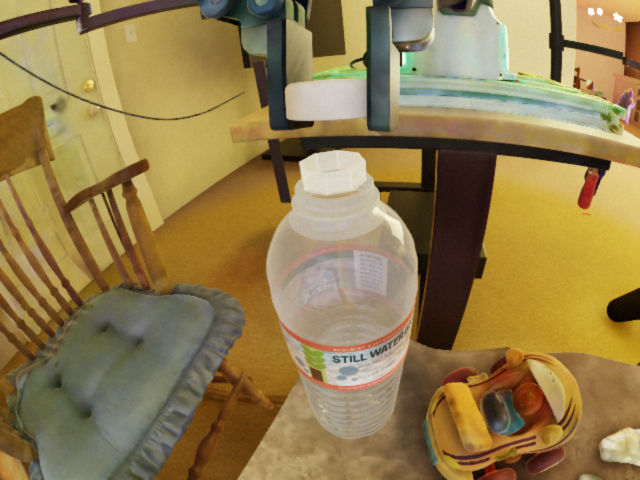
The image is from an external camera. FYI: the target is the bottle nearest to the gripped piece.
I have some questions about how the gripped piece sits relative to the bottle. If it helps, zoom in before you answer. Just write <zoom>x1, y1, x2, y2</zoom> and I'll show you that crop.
<zoom>220, 50, 380, 210</zoom>
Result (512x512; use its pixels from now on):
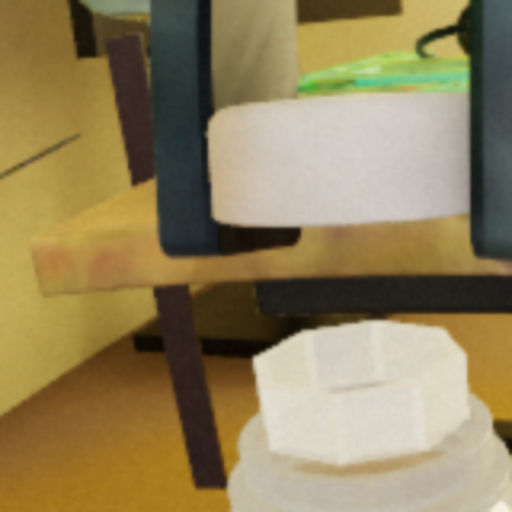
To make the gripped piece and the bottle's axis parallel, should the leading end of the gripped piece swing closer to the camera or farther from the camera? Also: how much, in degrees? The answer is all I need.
Farther, 4.7°
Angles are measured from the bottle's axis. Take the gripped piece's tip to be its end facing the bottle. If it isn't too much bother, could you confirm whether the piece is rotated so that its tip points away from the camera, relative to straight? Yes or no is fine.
No
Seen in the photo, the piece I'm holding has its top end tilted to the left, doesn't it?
No
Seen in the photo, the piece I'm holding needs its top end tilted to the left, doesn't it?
Yes
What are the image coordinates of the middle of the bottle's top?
[356, 355]
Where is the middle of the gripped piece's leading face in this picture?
[356, 206]
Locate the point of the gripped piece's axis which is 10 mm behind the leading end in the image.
[350, 107]
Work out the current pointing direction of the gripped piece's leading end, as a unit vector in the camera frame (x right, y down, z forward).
[0.07, 0.86, 0.51]
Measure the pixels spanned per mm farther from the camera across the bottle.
3.3
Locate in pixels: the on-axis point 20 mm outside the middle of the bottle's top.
[335, 169]
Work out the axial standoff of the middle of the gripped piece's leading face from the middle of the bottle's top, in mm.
16.2 mm
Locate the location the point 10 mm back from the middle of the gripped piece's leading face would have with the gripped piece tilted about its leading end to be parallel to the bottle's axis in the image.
[345, 107]
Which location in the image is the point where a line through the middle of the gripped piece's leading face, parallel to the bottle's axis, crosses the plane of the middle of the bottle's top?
[372, 355]
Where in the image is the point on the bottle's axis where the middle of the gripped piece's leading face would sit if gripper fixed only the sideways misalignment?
[340, 206]
